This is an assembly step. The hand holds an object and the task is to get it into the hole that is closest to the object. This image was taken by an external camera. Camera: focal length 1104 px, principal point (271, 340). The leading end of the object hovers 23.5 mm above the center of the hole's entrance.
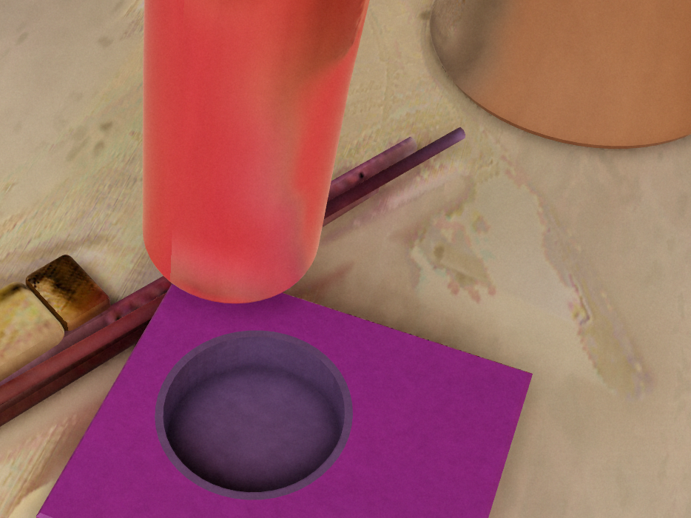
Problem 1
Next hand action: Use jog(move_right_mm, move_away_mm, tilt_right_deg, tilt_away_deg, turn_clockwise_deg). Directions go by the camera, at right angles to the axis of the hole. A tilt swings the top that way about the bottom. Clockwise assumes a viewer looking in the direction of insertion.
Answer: jog(5.2, -28.2, -5, 2, 0)

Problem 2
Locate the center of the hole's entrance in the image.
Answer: (254, 410)

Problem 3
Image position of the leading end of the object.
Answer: (231, 234)

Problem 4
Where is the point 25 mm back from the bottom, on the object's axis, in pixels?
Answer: (242, 149)

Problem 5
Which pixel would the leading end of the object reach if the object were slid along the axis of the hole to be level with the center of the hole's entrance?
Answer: (231, 304)

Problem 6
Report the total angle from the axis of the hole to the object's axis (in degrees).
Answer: 5
